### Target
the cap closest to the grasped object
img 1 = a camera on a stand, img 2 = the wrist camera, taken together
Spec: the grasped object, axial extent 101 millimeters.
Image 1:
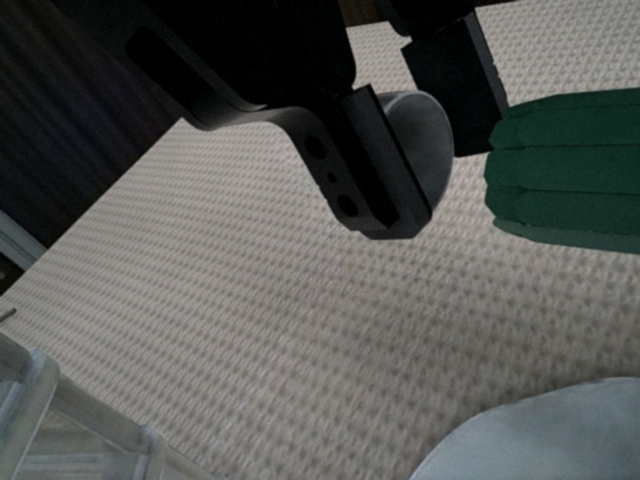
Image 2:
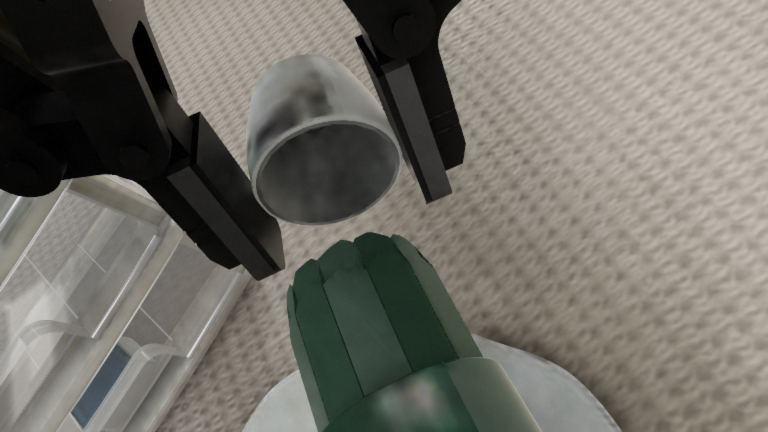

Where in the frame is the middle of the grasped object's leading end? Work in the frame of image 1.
(510, 170)

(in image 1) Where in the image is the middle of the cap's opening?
(415, 160)

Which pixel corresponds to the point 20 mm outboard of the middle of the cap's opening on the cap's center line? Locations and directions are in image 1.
(478, 163)

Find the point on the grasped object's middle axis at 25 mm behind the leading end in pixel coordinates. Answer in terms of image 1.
(632, 172)

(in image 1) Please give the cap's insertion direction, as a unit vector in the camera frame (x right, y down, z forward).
[-0.66, -0.16, 0.73]

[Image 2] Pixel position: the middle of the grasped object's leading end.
(353, 277)

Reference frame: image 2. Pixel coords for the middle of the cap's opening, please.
(330, 177)

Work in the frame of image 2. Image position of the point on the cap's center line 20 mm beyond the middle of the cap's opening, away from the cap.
(350, 238)

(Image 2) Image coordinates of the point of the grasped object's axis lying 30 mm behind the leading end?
(407, 405)

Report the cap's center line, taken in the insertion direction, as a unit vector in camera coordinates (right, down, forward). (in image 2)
[-0.29, -0.75, 0.60]

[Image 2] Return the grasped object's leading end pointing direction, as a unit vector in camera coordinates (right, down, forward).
[-0.37, -0.71, 0.60]

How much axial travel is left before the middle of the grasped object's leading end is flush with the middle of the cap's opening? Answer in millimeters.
29.7 mm

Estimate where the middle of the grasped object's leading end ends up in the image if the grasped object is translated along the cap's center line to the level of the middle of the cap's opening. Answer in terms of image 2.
(323, 181)

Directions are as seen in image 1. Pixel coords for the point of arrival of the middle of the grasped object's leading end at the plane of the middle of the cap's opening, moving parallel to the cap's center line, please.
(411, 164)

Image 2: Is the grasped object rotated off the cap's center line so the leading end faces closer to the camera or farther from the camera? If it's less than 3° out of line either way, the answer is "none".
none

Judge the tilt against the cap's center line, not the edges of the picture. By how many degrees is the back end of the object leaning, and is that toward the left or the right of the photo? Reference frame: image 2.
5°, toward the right.

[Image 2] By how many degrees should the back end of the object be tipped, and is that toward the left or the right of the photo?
5°, toward the left.

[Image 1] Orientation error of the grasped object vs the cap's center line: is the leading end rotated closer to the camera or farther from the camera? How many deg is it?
Closer, 4°
